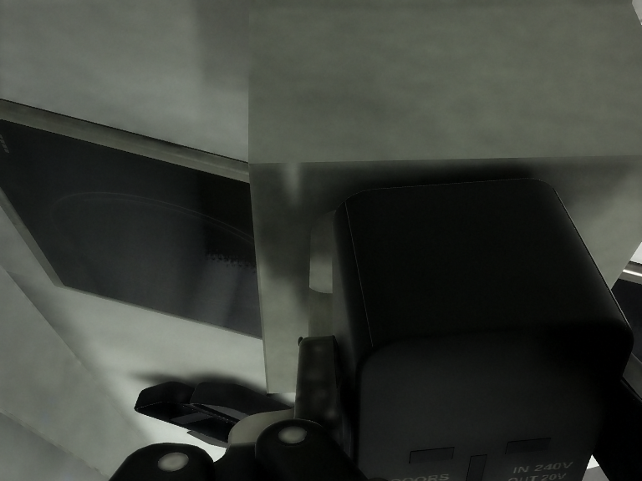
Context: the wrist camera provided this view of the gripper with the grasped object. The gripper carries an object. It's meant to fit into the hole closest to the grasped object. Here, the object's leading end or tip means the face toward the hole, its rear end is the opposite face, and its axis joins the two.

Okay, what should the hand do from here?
Tilt the object's rear end 5° left and 14° away from the camera, pivoting on its leading end. Shift the object 6.8 mm left and 13.8 mm away from the camera. Then slide it straight in.
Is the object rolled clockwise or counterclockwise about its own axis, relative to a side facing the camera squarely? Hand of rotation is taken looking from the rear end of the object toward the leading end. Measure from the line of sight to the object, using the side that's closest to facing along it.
Clockwise
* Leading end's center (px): (433, 311)
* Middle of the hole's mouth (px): (403, 295)
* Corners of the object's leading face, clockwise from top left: (331, 189), (565, 173), (510, 402), (332, 417)
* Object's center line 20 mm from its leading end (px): (453, 378)
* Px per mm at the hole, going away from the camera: 1.9
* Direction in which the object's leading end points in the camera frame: [-0.10, -0.65, 0.75]
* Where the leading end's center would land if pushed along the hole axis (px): (426, 263)
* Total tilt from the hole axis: 14°
